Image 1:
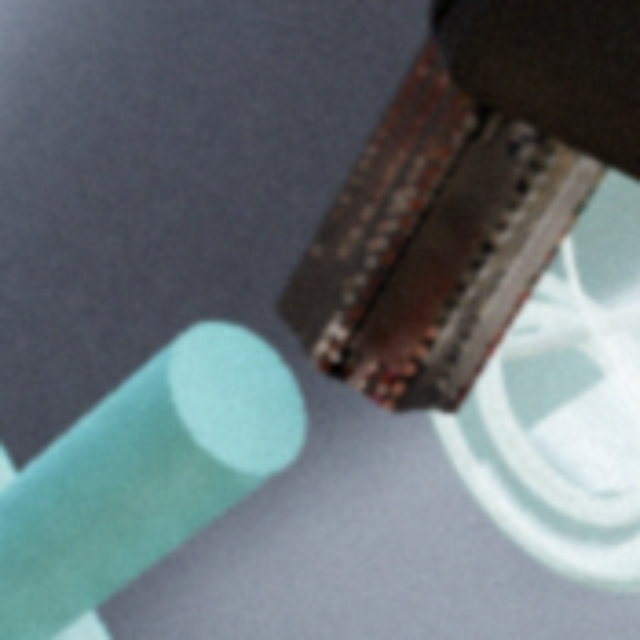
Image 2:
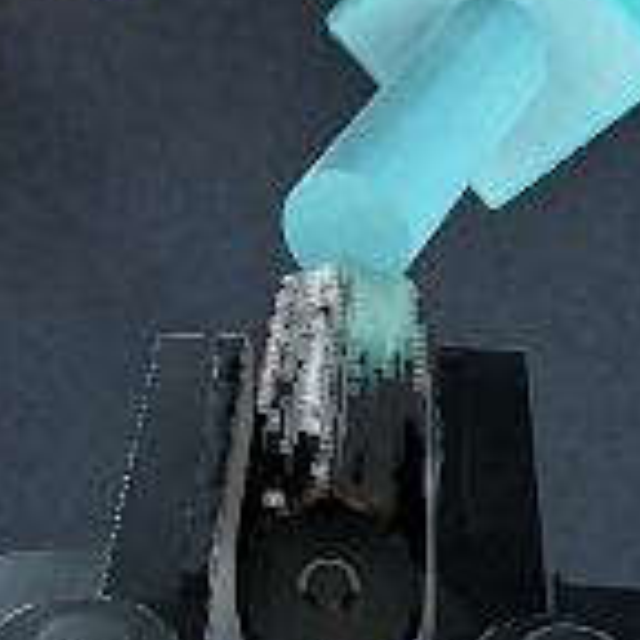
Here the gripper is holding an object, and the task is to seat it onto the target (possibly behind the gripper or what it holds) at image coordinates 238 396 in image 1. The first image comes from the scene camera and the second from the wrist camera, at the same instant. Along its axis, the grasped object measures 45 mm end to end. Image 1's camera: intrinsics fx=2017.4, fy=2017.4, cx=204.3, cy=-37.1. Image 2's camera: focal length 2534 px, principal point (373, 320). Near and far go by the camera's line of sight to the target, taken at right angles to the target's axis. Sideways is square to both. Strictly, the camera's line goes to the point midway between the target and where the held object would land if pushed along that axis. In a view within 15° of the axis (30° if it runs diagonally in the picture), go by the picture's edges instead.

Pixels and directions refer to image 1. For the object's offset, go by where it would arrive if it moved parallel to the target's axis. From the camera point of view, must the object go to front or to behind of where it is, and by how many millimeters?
To front, 6 mm

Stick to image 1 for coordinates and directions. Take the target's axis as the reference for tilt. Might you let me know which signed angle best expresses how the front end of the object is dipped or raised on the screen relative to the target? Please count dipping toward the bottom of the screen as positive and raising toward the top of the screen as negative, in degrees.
+18°

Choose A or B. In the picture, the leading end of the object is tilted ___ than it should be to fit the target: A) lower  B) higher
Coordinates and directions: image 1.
A

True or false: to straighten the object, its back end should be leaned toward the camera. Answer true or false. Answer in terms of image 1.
true

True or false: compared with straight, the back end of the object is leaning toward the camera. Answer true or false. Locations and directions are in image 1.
false
